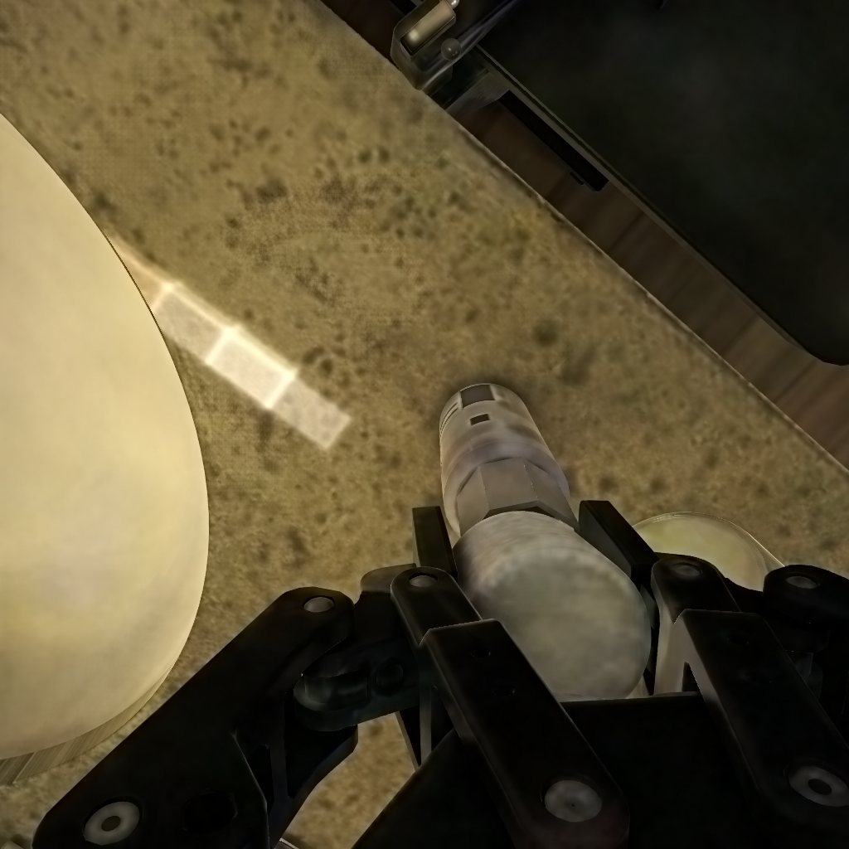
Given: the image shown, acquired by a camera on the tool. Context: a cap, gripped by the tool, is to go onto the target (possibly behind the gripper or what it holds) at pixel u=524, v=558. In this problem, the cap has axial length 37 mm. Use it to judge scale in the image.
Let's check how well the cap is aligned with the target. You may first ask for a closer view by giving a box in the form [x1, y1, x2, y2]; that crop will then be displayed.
[300, 450, 690, 840]
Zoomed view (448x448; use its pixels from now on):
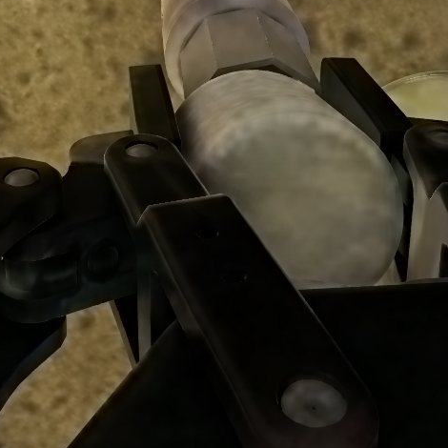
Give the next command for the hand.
Tilt the cap's back end 7 degrees left and 11 degrees farther from the camera, pivoting on its leading end. Shift the cap 3.0 mm right and 2.4 mm closer to the camera. Then guide it straight on.
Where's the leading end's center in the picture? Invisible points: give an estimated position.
(250, 152)
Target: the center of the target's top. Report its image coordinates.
(258, 124)
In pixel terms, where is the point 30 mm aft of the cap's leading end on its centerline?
(285, 204)
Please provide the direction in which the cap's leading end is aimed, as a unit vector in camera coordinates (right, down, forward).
[-0.05, -0.05, 1.00]
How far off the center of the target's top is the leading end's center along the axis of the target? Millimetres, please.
6.0 mm
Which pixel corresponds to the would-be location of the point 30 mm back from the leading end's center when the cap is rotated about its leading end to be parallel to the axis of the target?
(273, 242)
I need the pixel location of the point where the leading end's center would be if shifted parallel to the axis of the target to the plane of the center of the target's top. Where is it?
(246, 138)
